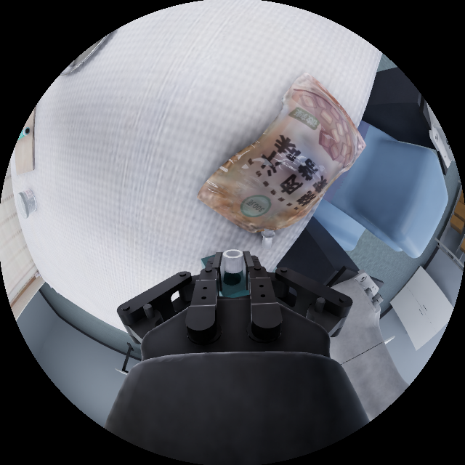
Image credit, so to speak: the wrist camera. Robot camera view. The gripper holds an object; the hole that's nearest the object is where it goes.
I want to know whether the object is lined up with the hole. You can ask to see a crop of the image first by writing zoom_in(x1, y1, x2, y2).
zoom_in(170, 200, 270, 300)
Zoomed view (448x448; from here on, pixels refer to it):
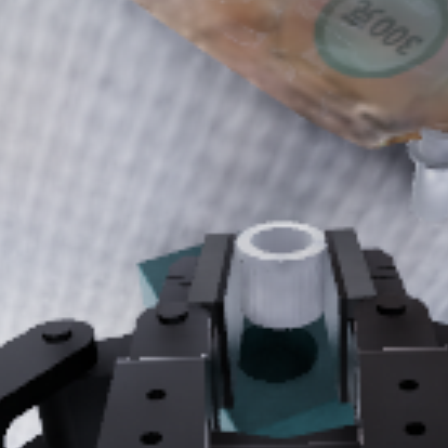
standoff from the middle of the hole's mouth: 14.2 mm
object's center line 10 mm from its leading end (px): (282, 267)
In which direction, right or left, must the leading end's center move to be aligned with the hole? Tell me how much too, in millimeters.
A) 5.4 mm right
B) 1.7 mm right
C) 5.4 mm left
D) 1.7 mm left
D
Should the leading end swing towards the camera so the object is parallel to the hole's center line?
no
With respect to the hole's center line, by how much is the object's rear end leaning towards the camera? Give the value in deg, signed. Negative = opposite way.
-13.3
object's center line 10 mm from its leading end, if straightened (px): (283, 273)
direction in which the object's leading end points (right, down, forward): [0.01, 0.96, 0.29]
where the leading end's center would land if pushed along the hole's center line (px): (282, 352)
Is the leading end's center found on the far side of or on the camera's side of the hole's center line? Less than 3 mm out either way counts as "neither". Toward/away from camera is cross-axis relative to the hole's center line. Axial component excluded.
neither
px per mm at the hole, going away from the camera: 3.1
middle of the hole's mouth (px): (275, 350)
